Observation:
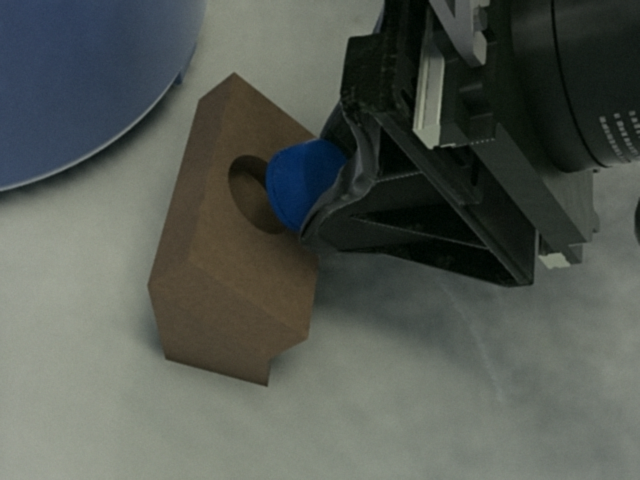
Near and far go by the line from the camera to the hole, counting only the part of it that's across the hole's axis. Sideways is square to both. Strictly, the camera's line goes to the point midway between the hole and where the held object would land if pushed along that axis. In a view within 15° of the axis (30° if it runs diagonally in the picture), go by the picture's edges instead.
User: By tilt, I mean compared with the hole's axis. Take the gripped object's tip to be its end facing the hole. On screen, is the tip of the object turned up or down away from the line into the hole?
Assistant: up

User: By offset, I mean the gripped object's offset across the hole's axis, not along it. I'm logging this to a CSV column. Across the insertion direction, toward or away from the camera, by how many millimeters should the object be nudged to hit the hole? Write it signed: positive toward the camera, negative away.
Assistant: 4.9

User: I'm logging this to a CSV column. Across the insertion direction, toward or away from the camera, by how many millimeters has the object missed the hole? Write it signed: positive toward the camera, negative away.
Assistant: -4.9

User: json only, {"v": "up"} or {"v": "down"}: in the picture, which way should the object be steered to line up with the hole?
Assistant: {"v": "up"}
